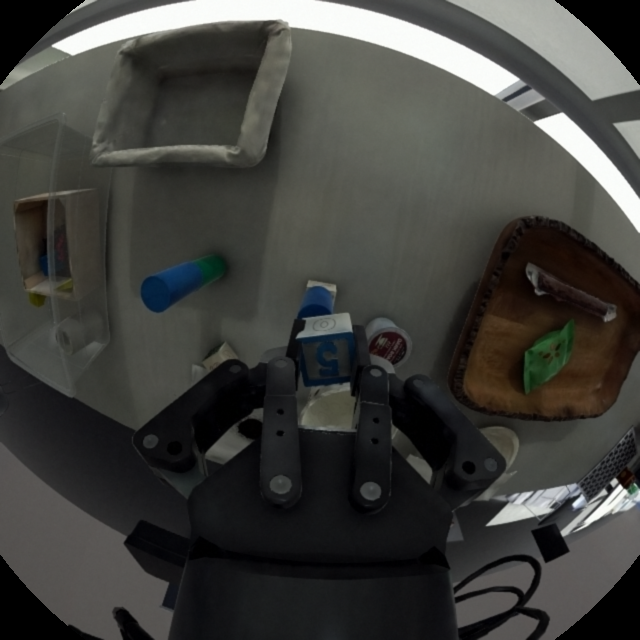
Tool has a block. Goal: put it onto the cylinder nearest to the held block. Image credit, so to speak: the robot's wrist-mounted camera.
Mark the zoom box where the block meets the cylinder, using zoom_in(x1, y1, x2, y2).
zoom_in(250, 250, 380, 380)
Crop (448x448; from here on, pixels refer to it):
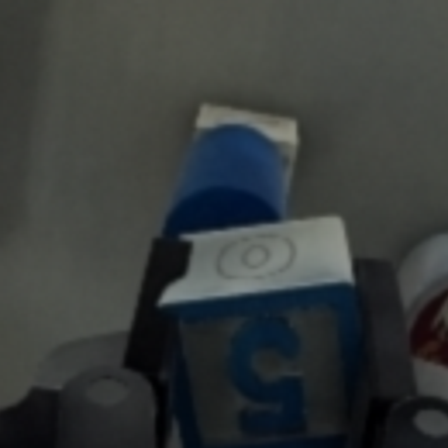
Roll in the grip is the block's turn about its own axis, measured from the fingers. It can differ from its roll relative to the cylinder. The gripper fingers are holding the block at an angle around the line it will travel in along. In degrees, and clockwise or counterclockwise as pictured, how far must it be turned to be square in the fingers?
13 degrees, clockwise
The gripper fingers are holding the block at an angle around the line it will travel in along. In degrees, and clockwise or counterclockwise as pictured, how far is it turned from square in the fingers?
13 degrees, counterclockwise
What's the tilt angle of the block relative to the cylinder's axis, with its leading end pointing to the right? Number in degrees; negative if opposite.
0
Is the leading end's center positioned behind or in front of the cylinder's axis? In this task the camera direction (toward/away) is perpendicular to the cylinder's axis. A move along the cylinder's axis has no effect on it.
in front
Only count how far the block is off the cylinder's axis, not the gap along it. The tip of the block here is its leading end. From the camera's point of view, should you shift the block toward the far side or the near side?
The far side
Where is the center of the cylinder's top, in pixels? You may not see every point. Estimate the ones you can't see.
[224, 245]
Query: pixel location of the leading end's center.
[268, 303]
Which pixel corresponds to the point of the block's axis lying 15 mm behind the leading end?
[268, 341]
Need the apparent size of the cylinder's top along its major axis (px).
128
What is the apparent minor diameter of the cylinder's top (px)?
117
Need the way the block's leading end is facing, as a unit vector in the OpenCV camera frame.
[0.03, -0.36, 0.93]
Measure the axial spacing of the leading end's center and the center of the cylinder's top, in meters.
0.0488
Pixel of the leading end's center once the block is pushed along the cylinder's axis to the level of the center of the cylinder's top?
[268, 212]
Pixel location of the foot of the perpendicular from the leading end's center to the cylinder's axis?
[212, 343]
